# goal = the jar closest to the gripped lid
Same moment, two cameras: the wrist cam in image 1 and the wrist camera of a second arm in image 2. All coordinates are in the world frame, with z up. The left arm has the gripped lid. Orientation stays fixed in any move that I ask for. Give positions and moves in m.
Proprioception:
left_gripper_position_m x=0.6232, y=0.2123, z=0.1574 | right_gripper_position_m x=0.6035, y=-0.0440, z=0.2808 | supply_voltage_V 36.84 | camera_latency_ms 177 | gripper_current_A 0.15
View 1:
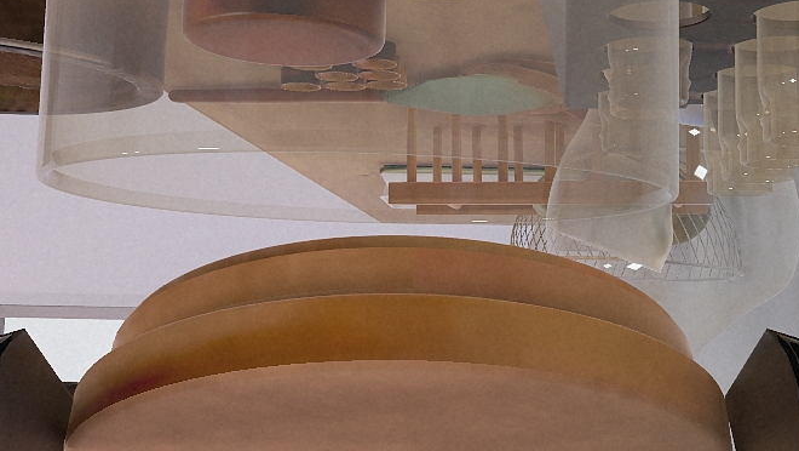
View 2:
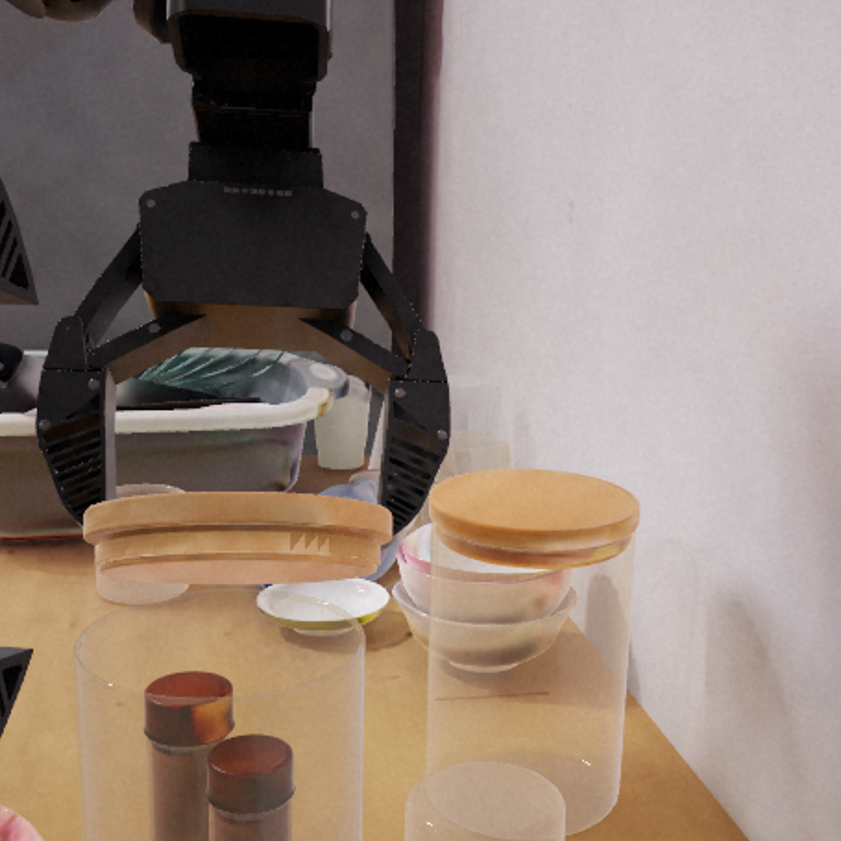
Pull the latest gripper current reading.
0.15 A

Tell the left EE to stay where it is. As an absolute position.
x=0.6232, y=0.2123, z=0.1574
